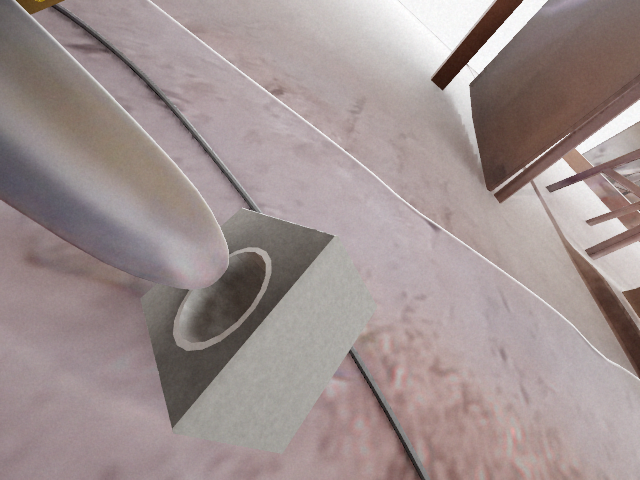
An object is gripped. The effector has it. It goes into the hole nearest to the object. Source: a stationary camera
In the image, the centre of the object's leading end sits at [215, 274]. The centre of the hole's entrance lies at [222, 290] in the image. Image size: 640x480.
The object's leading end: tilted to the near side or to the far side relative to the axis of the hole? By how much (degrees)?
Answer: 7 deg to the near side
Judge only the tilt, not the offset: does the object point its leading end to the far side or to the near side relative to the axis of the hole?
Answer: near side
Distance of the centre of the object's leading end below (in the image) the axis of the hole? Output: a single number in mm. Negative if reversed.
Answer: -2.6
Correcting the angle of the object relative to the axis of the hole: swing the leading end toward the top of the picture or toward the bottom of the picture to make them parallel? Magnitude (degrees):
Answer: 1 deg up
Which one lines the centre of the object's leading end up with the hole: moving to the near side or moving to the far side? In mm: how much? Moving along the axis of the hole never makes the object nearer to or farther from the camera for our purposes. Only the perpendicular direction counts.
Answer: 9.3 mm to the near side
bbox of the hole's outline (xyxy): [179, 251, 265, 342]
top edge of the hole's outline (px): [257, 252]
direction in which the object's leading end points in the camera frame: [0.50, 0.70, 0.51]
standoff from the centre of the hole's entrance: 1.2 mm
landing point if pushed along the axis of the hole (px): [217, 276]
